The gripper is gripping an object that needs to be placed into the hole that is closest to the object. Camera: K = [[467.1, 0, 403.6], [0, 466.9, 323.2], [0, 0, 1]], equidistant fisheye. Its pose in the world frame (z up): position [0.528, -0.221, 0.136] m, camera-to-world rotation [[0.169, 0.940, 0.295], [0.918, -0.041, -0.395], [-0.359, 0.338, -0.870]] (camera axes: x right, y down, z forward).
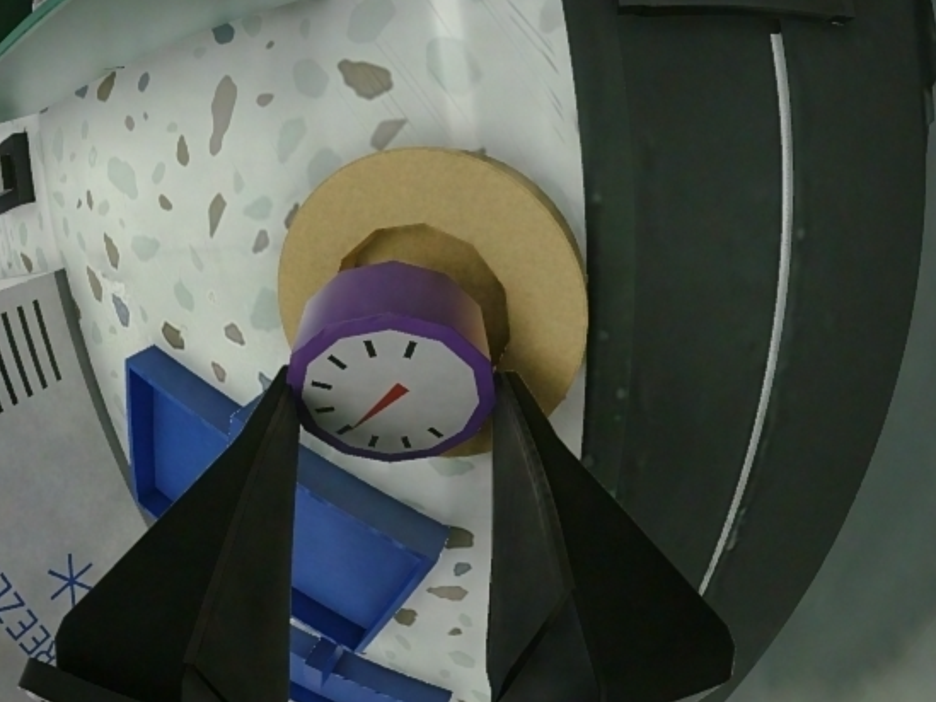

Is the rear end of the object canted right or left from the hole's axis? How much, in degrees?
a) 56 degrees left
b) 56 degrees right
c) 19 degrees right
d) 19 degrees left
c
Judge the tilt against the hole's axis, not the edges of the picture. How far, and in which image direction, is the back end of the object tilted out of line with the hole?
19° to the right
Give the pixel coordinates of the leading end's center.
[392, 342]
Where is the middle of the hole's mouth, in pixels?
[415, 318]
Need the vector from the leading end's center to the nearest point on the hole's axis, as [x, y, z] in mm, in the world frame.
[-1.6, 1.6, 0.0]
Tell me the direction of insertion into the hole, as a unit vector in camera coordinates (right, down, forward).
[0.36, -0.34, 0.87]
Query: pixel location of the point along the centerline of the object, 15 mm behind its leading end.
[390, 384]
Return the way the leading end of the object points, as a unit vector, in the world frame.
[-0.33, -0.28, -0.90]
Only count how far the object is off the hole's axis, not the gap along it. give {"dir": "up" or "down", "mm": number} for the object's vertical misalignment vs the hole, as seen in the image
{"dir": "down", "mm": 1.9}
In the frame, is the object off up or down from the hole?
down
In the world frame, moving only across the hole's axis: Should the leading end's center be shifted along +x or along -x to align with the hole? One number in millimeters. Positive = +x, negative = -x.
-1.6
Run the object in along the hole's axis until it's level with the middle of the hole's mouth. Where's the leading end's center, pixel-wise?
[410, 324]
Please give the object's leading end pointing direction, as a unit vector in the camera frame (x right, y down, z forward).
[0.01, -0.61, 0.80]
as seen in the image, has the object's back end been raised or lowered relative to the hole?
it's been lowered.
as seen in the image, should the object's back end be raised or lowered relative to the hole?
it should be raised.
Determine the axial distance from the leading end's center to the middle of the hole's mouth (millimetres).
13.0 mm
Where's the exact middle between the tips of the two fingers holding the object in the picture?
[390, 417]
